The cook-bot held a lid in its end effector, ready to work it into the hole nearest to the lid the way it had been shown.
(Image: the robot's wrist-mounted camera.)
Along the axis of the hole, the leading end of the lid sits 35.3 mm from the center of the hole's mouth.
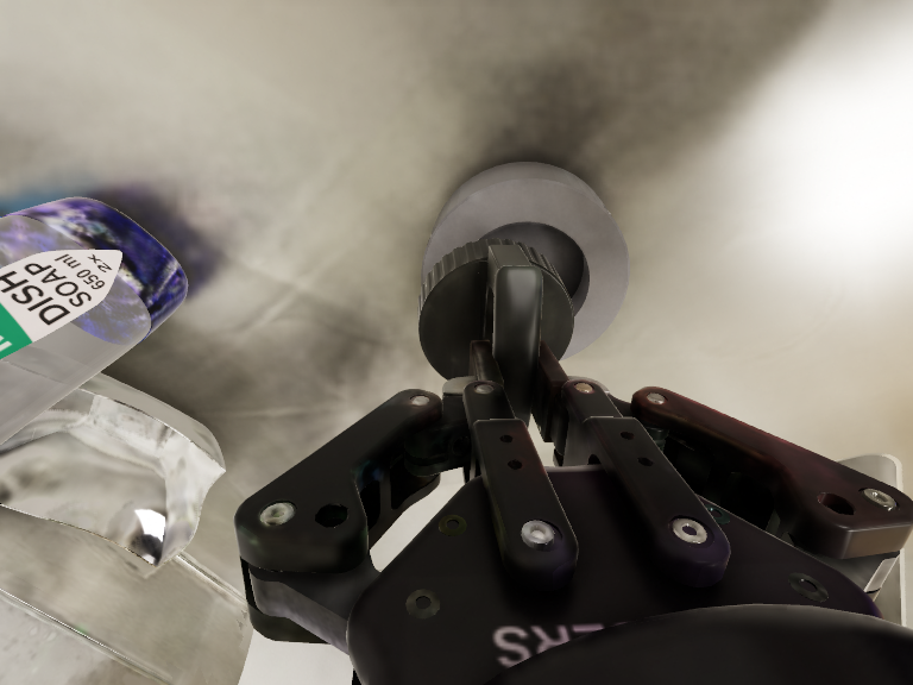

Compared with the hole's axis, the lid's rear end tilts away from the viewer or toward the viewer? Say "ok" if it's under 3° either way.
ok
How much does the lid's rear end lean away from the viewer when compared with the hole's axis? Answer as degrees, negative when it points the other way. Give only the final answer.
-1
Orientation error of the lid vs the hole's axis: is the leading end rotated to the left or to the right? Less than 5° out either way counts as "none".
Left
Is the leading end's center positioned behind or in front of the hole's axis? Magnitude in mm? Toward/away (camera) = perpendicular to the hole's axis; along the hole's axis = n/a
In front, 6 mm
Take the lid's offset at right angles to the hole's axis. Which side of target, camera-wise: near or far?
Near.
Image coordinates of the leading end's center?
[490, 308]
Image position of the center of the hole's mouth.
[522, 285]
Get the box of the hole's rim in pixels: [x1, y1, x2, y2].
[458, 222, 589, 339]
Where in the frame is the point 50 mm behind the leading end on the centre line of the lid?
[507, 368]
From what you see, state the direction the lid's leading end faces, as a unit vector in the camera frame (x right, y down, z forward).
[-0.06, -0.51, 0.86]
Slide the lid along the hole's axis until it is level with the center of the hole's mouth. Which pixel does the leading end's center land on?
[491, 277]
